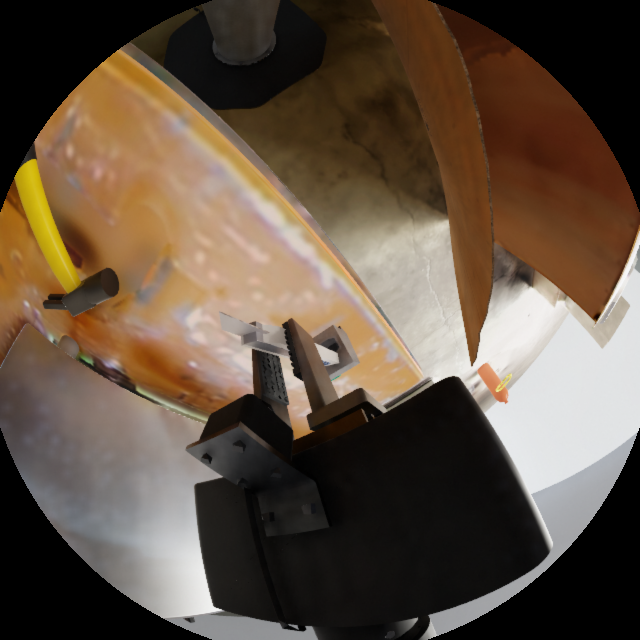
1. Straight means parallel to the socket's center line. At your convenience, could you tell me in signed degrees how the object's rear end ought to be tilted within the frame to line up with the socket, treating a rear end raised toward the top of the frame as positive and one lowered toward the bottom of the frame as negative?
-3°
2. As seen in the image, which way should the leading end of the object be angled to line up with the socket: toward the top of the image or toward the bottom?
top
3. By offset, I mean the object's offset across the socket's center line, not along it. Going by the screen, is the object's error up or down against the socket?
The error is down on the screen.
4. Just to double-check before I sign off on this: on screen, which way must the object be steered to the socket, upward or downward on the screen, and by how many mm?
Upward, 11.6 mm
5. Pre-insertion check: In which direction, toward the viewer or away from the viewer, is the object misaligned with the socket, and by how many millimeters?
Toward the viewer, 5.0 mm
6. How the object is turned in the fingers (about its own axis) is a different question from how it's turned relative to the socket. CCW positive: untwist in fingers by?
+18°
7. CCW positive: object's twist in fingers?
-18°
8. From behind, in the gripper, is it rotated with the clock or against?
with
